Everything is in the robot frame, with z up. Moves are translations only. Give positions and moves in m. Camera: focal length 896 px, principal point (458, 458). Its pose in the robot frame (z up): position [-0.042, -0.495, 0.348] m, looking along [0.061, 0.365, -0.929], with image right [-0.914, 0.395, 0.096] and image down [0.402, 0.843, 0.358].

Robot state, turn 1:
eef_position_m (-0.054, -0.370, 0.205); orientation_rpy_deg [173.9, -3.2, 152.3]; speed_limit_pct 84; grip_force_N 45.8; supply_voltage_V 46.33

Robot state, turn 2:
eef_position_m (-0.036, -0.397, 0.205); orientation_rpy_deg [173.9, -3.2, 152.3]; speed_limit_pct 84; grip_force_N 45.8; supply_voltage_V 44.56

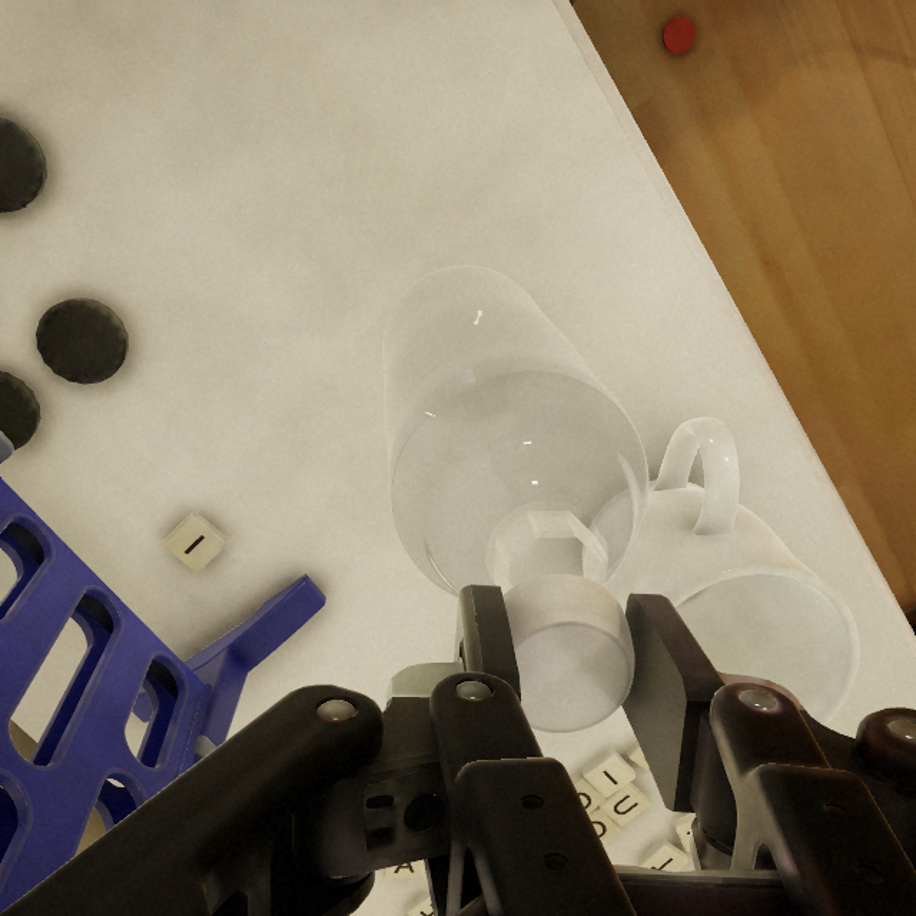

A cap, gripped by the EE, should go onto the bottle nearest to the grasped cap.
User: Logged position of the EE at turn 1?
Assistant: (-0.054, -0.370, 0.205)
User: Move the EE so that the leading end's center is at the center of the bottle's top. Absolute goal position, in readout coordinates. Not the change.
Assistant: (-0.040, -0.403, 0.196)
